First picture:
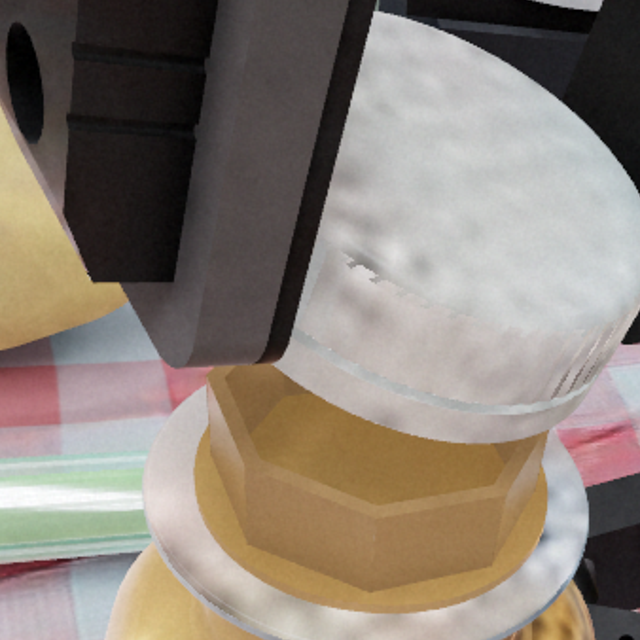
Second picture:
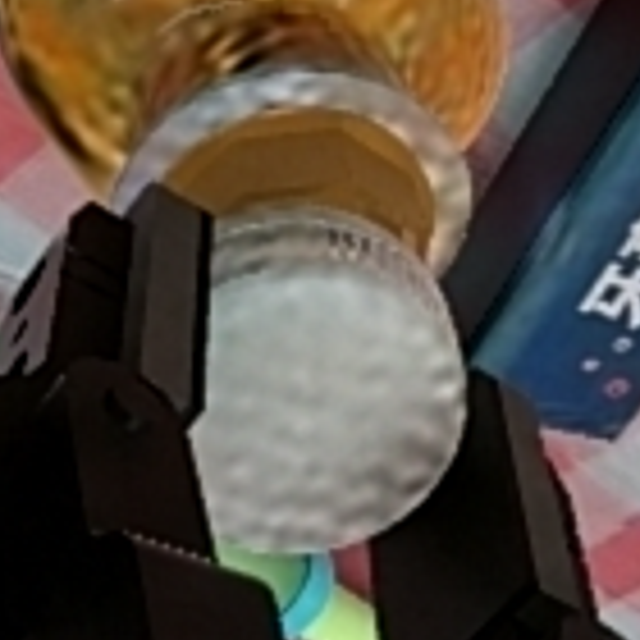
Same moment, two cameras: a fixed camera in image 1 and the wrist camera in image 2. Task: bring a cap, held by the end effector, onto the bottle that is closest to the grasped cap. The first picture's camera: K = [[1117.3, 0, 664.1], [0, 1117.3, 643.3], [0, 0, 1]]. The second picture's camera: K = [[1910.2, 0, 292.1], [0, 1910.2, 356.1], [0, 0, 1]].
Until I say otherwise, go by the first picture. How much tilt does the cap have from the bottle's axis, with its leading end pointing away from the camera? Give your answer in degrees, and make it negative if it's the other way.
4
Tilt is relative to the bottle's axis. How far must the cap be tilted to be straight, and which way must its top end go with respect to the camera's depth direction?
4 degrees, top end away from the camera
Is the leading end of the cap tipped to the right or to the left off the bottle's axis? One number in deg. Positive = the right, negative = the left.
-14
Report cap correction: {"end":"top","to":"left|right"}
{"end":"top","to":"left"}
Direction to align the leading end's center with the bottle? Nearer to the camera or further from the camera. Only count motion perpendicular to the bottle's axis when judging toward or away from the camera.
Nearer
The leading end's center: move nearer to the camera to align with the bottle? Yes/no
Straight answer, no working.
Yes
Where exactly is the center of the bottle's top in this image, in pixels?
(384, 397)
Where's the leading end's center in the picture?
(407, 282)
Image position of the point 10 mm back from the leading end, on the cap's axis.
(448, 188)
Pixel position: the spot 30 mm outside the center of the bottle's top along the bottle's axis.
(409, 66)
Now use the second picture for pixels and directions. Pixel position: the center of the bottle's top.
(303, 285)
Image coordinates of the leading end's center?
(286, 353)
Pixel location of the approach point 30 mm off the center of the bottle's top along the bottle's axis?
(341, 486)
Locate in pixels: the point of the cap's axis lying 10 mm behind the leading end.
(293, 401)
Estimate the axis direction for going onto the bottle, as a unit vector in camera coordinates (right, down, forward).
[-0.12, -0.70, 0.71]
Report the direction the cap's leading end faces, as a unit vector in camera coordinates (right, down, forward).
[-0.08, -0.50, 0.87]
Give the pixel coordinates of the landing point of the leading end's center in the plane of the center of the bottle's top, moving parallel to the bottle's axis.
(275, 289)
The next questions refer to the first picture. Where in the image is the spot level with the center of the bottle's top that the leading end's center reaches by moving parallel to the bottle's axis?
(399, 378)
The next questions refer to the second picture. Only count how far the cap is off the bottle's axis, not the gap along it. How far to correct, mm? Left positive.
-3.2 mm
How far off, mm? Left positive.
3.2 mm
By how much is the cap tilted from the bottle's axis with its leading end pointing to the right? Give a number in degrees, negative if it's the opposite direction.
1
